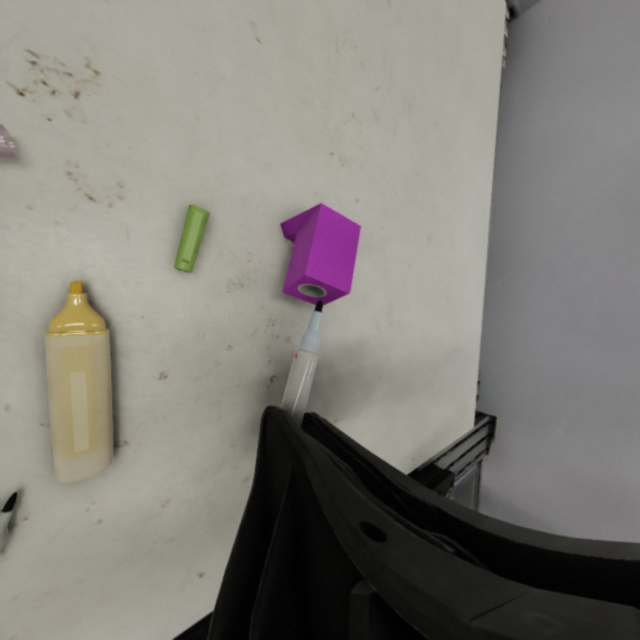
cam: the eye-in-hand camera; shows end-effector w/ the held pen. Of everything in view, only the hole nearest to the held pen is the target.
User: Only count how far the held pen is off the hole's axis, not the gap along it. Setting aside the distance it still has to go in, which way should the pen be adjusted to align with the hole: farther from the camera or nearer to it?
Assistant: Farther
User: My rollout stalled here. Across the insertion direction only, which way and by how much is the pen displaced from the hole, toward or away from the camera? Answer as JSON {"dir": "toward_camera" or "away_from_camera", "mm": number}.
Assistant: {"dir": "toward_camera", "mm": 8.7}
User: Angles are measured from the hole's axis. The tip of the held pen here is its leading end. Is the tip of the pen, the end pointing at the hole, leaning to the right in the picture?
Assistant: Yes
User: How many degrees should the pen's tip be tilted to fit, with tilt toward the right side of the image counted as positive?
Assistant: -3°
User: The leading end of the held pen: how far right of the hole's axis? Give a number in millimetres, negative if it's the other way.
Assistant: 6.3
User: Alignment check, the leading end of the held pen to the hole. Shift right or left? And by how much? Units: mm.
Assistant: Left, 6.3 mm
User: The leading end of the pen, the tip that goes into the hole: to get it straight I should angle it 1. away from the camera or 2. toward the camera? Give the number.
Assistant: 1
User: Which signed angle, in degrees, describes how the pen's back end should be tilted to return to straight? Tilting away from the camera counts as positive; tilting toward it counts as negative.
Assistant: -5°
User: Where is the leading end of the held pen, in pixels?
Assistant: [320, 300]
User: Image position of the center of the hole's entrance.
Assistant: [312, 291]
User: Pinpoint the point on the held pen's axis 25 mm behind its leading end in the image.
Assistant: [310, 341]
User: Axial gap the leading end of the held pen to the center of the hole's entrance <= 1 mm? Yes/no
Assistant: No
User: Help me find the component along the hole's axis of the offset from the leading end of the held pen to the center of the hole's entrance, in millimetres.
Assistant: 8.6 mm
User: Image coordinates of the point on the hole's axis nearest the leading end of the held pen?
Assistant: [309, 303]
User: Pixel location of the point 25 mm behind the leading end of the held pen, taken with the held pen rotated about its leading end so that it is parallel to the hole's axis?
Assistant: [312, 341]
